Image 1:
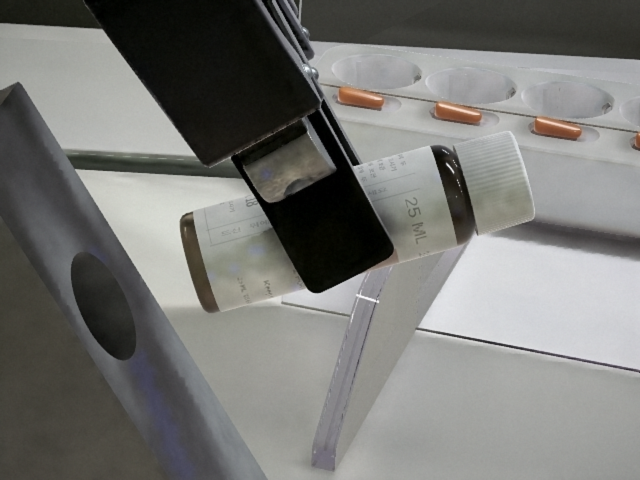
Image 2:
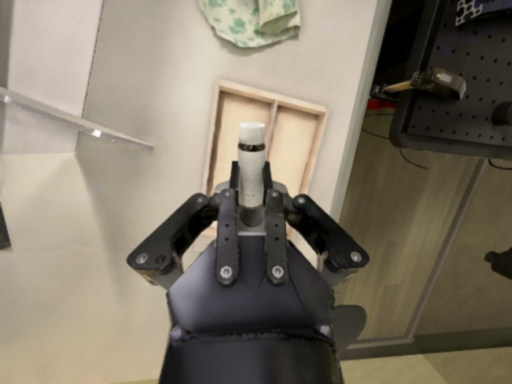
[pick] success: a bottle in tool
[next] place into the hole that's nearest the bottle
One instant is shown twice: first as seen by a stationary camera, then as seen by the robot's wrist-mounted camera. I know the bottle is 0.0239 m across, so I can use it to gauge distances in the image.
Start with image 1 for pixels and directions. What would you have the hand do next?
Swing the bottle's back end 9° up in the image and 16° closer to the camera, pivoting on its leading end. Move the bottle 6.2 mm closer to the camera. Then guide it straight in.
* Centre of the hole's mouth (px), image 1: (104, 305)
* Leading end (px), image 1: (191, 265)
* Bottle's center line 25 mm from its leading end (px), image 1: (297, 236)
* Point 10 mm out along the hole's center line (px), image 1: (141, 288)
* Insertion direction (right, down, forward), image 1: [-0.87, 0.39, 0.30]
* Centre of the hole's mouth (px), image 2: (251, 216)
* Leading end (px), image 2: (250, 202)
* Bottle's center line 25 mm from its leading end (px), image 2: (251, 181)
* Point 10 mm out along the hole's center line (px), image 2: (253, 211)
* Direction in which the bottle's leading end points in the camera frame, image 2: [-0.03, 0.84, 0.54]
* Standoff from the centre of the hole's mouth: 21.0 mm
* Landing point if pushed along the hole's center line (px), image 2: (246, 214)
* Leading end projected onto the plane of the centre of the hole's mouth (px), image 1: (113, 301)
